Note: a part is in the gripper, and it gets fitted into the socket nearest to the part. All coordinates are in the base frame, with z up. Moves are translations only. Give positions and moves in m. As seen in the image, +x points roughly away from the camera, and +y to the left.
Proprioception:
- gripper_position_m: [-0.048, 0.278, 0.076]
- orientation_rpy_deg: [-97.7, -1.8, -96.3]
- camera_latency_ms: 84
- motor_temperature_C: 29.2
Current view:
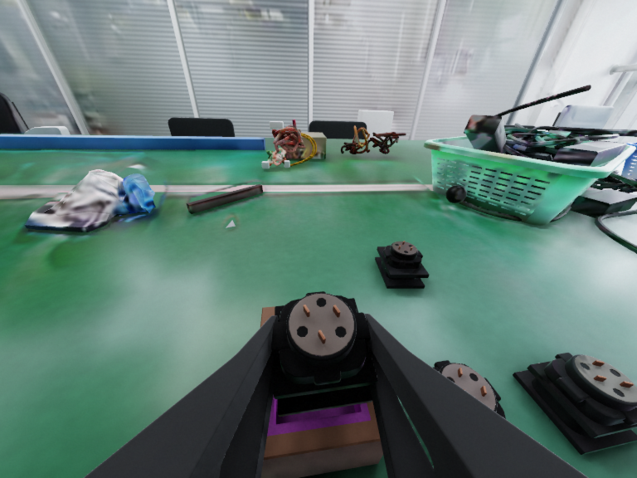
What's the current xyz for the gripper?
[-0.048, 0.278, 0.076]
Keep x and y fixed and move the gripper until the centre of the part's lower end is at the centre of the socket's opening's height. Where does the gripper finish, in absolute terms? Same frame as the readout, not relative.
[-0.048, 0.278, 0.054]
